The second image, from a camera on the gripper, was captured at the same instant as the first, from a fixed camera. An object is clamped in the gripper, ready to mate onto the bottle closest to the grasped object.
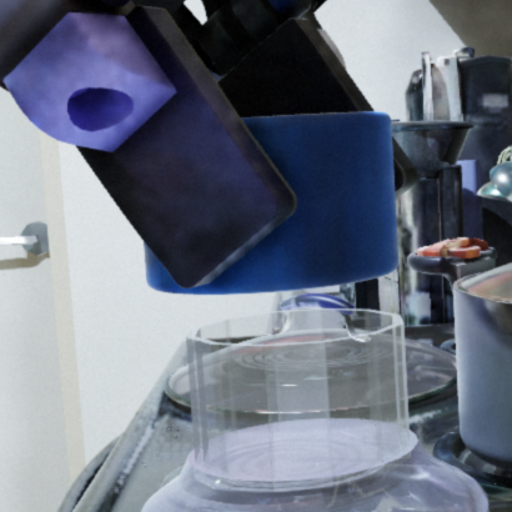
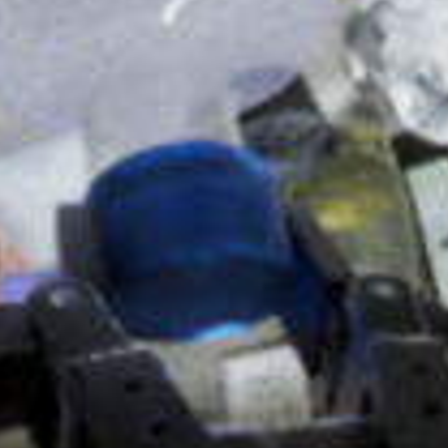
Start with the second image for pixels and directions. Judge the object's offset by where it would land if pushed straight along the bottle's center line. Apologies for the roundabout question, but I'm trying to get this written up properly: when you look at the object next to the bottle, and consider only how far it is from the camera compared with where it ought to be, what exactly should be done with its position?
Move it farther from the camera
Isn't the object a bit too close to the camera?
Yes
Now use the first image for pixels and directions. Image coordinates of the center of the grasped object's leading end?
[274, 279]
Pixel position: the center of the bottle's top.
[295, 325]
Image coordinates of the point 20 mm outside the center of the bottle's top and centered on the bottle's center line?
[288, 205]
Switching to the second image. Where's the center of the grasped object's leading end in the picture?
[178, 194]
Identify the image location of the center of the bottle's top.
[165, 175]
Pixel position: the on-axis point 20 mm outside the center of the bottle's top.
[175, 254]
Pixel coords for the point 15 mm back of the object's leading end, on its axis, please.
[187, 256]
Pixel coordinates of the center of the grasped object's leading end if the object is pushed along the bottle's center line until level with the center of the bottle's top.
[174, 165]
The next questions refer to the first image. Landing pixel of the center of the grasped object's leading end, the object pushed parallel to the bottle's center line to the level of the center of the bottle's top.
[277, 324]
